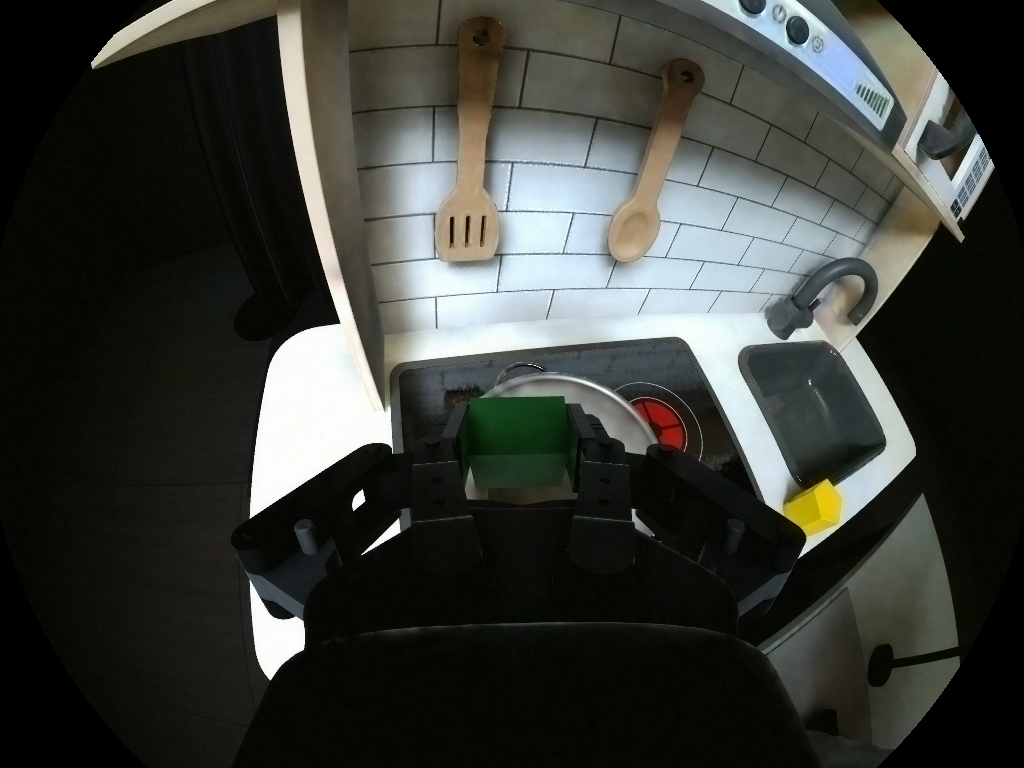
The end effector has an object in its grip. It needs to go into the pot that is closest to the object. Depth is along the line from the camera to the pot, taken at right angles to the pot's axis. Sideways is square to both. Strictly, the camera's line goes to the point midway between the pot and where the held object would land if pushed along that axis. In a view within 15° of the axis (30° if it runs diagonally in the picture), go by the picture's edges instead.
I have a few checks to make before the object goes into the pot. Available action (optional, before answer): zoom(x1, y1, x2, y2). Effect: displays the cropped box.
zoom(320, 208, 880, 768)
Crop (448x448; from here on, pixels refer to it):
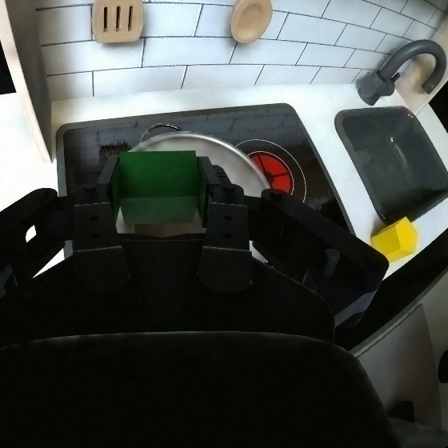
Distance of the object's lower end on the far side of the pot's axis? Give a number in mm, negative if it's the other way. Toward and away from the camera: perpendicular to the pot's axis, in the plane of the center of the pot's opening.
-18
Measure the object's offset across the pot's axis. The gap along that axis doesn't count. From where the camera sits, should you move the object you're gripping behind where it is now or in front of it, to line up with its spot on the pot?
Behind
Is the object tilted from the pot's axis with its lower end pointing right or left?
right
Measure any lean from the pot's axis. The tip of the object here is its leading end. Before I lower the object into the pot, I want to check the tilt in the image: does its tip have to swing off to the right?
No
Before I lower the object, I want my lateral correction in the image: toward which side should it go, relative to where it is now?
The right.
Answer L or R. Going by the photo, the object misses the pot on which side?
L
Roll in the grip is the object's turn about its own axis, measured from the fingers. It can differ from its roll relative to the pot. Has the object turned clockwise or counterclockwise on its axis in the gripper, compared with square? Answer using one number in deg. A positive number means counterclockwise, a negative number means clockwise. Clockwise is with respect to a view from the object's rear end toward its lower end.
2
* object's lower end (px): (157, 203)
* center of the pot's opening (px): (196, 205)
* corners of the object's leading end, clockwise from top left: (125, 184), (188, 183), (192, 222), (124, 224)
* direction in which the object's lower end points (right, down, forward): [0.00, 0.60, 0.80]
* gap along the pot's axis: 16 mm
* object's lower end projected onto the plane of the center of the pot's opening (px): (154, 212)
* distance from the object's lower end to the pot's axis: 29 mm
